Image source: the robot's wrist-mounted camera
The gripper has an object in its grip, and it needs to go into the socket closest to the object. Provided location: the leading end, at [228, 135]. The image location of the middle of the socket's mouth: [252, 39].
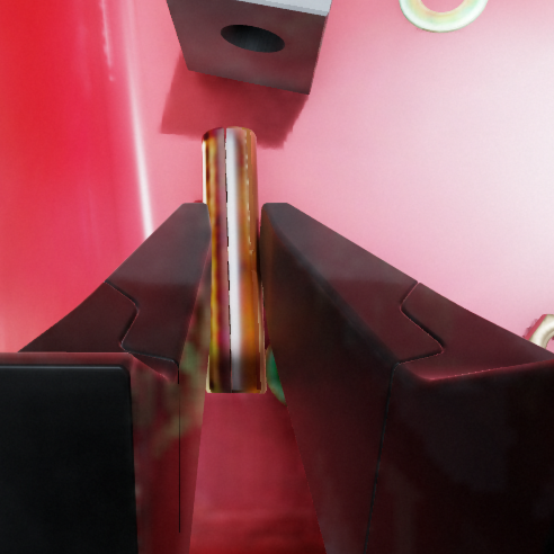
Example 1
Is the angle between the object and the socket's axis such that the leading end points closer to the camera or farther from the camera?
farther
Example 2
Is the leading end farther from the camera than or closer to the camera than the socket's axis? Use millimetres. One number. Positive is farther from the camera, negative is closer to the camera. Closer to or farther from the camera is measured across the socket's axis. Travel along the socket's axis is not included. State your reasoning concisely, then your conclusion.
Leading end at [228, 135], socket at [252, 39]
Gap along the axis ≈ 17.1 mm
Pushed straight in, it lands at [252, 44]
Its miss has a component of 4.9 px farther from the camera
Scale that way ≈ 2.08 px/mm
Offset = 4.9 / 2.08 = 2.4 mm
=> 2.4
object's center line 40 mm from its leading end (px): [235, 376]
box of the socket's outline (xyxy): [220, 24, 285, 52]
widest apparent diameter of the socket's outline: 66 px
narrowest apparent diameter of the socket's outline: 24 px
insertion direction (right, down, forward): [0.26, -0.96, 0.14]
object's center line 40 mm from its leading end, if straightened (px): [169, 364]
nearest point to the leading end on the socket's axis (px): [228, 132]
